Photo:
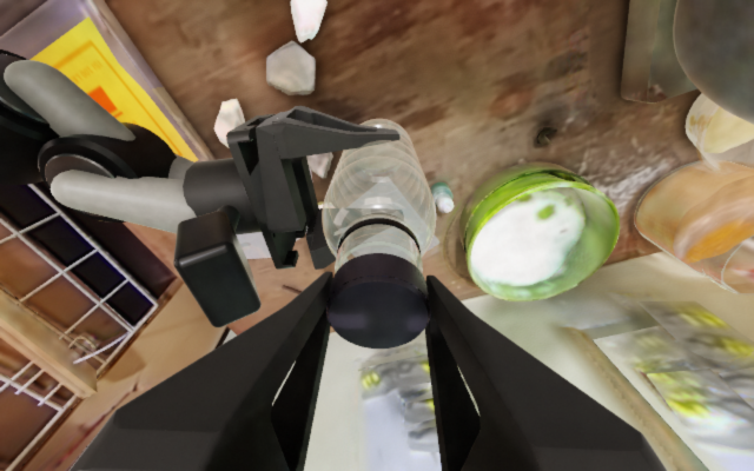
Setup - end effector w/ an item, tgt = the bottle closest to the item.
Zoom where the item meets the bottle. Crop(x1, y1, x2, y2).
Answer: crop(280, 180, 460, 360)
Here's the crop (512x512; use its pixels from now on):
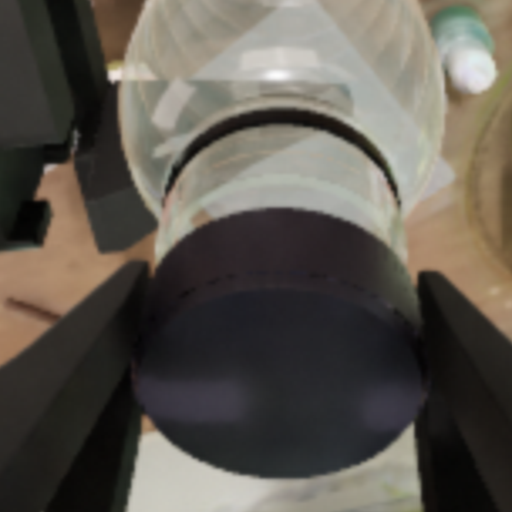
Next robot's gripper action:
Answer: Shift the item 1.8 mm nearer to the camera. Then guide it straight on.
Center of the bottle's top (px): (280, 277)
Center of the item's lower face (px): (281, 315)
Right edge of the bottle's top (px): (405, 278)
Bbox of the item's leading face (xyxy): [145, 207, 418, 405]
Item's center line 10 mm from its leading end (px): (280, 369)
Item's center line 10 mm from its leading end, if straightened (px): (280, 369)
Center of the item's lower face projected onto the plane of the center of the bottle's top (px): (281, 286)
